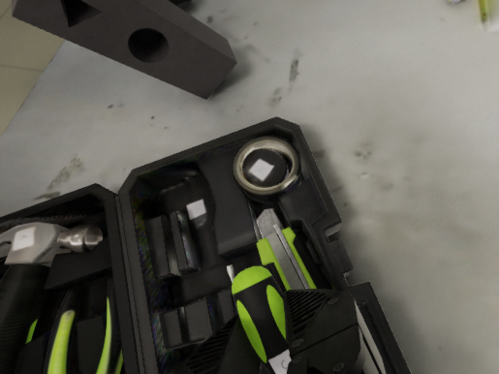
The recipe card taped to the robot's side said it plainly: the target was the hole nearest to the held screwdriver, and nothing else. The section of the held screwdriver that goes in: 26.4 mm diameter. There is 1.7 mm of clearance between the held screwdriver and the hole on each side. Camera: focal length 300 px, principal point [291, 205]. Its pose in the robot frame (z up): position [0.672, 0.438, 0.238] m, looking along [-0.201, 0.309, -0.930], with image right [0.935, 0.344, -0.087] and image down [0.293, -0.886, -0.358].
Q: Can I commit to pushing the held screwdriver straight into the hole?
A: No. Swing the held screwdriver's rear end 5° to the left and 10° nearer to the camera, pivoting on its leading end. Shift the held screwdriver 15.8 mm to the left and 2.5 mm further from the camera. Then slide it straight in.
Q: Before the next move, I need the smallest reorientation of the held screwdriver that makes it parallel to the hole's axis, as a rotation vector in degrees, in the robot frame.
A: [-8, -7, -3]
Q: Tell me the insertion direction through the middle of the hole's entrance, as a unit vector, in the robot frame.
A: [-0.67, 0.74, 0.00]
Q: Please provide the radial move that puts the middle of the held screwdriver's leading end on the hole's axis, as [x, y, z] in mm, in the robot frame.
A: [-11.9, -10.7, 0.9]
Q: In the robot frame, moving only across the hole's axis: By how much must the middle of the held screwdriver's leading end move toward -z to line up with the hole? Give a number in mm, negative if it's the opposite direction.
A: -0.9
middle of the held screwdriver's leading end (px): [245, 268]
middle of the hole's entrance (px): [149, 46]
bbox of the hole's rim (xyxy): [128, 28, 169, 63]
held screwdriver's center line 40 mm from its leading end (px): [276, 337]
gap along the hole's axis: 194.8 mm
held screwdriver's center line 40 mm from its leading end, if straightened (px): [270, 342]
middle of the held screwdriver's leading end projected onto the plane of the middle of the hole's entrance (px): [168, 40]
